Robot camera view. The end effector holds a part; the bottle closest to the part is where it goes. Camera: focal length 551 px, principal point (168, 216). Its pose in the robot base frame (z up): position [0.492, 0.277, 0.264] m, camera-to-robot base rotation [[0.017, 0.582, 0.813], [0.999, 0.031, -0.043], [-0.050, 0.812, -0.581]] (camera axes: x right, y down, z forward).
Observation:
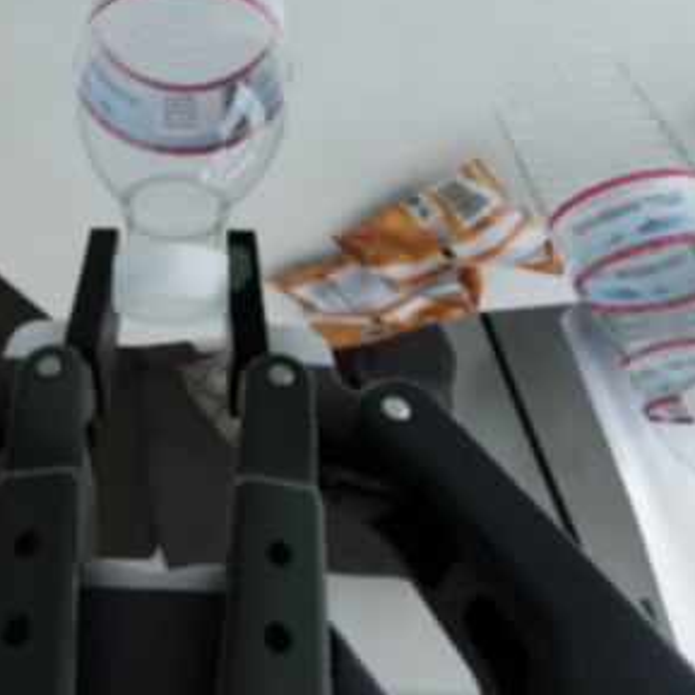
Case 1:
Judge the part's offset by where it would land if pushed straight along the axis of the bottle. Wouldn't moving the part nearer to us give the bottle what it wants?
Yes
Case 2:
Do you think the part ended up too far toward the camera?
No
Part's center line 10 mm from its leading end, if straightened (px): (170, 302)
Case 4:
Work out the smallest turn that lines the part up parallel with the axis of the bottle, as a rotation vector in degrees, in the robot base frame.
[0, -11, 0]
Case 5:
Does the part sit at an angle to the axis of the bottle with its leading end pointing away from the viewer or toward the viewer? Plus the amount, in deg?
Toward, 11°
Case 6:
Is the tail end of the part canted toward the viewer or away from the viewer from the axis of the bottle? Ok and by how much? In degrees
Away, 11°
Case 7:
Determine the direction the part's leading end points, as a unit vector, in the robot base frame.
[-0.20, -0.01, -0.98]
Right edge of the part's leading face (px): (232, 266)
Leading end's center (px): (172, 263)
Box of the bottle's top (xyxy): [125, 219, 220, 270]
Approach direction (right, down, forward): [0.05, -0.81, 0.58]
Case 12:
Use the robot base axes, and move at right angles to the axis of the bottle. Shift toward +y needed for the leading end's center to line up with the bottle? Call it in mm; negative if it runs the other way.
0.0
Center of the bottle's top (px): (173, 246)
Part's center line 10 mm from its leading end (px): (170, 305)
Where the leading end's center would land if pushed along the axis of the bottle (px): (173, 252)
